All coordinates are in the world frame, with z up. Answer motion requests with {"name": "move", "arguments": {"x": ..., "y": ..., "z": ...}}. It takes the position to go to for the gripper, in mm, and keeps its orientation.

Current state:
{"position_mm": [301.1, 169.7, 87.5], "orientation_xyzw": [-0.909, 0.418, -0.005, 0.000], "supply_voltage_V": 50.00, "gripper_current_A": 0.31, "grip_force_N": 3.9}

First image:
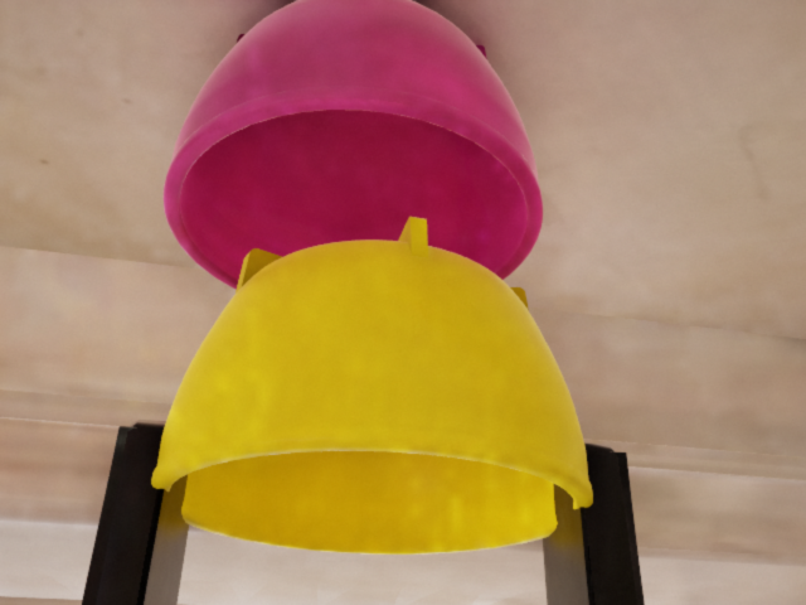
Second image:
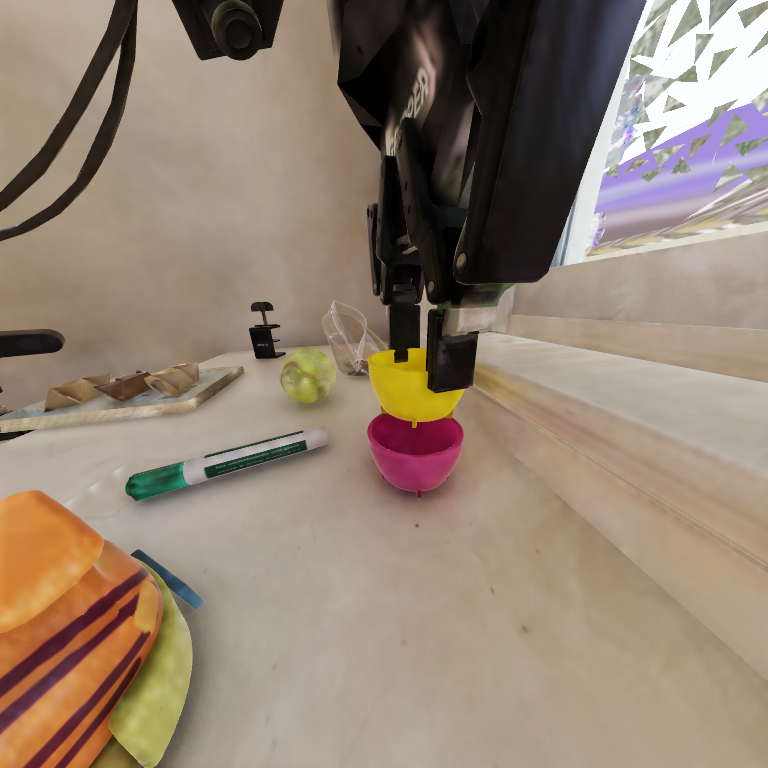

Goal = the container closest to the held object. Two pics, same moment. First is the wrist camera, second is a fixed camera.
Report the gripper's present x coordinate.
301.1 mm
